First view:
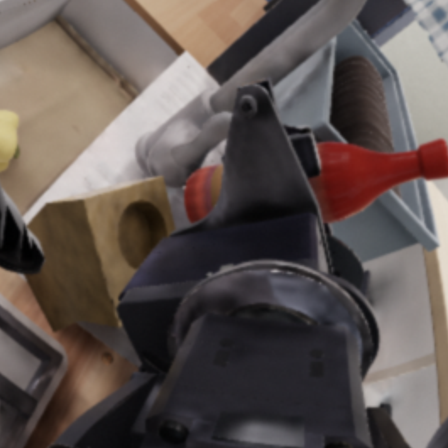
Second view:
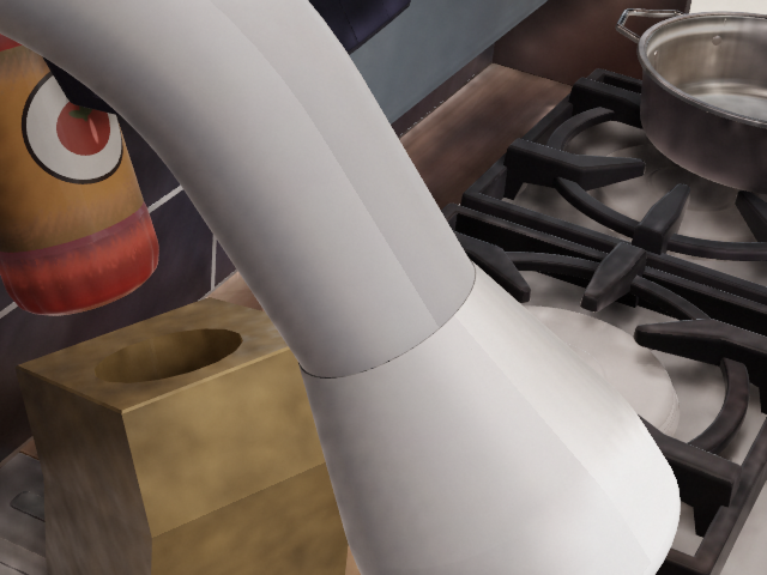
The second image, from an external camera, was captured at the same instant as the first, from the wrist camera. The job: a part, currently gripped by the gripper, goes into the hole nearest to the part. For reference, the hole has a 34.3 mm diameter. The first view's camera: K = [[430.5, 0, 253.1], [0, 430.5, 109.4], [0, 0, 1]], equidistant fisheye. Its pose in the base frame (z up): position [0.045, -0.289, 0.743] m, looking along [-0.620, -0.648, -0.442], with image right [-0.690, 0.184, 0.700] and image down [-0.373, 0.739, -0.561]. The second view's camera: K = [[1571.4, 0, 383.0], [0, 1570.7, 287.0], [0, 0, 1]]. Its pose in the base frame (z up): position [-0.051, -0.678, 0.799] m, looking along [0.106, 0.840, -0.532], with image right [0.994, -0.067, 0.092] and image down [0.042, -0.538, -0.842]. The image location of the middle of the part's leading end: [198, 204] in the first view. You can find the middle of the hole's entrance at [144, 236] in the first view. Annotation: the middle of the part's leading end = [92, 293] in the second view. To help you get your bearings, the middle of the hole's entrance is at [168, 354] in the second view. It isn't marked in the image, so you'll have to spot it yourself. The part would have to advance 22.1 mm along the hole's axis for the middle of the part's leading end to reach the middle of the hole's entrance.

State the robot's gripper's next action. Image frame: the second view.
Swing the part's rear end 4.4° to the right and 2.6° away from the viewer, pivoting on its leading end. Shift the part 13.2 mm to the right and 15.7 mm away from the viewer. Then push it straight in.
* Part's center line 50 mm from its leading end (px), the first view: [298, 187]
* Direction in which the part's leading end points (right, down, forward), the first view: [-0.90, 0.22, 0.36]
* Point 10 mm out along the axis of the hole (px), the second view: [159, 313]
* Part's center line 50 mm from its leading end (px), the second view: [17, 70]
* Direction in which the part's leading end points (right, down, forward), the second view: [0.24, 0.91, 0.32]
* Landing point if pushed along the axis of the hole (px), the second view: [115, 388]
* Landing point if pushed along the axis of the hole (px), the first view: [163, 207]
